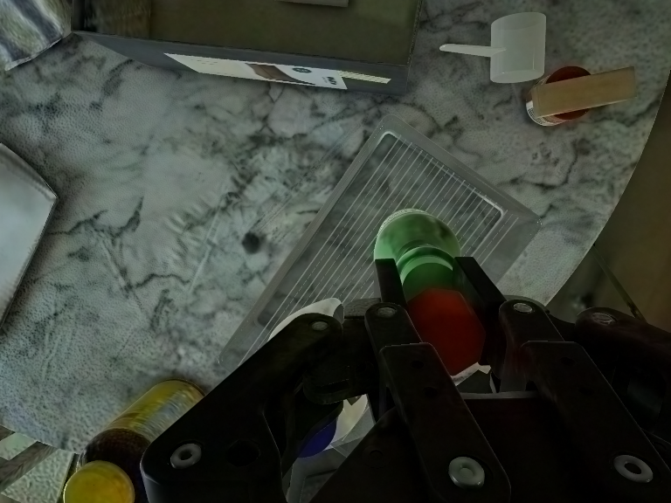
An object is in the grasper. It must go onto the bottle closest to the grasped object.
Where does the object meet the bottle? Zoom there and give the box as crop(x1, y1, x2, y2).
crop(350, 230, 520, 400)
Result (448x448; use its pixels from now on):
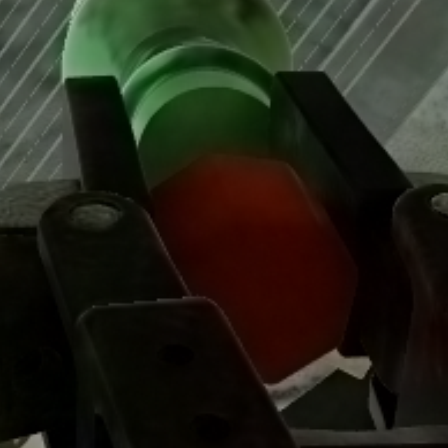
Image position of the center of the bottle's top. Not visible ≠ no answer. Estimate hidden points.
[214, 162]
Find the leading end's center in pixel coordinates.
[228, 240]
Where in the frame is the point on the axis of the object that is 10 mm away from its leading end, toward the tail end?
[247, 287]
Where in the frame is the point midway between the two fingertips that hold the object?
[188, 137]
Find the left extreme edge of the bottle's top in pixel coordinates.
[135, 160]
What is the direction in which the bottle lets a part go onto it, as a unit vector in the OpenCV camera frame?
[0.11, -0.13, 0.98]
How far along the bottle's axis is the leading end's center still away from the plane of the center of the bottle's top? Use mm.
Unclear from nearly end-on: about 22 to 40 mm. A side view would settle it.
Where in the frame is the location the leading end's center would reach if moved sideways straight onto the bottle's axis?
[234, 209]
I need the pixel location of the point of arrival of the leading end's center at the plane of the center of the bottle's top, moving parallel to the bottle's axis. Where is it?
[209, 189]
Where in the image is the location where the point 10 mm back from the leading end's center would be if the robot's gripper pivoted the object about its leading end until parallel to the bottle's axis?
[238, 266]
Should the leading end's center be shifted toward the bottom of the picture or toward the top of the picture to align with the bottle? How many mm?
up, 4.0 mm
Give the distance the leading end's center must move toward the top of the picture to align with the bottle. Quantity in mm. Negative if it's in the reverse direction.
4.0
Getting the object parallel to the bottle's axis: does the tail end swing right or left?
left
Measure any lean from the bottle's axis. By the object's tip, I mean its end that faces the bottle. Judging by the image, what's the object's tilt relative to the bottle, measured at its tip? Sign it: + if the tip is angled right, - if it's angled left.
-7°
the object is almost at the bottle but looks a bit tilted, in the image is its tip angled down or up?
its tip is angled up.
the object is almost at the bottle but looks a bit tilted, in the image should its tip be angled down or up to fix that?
its tip should be angled down.
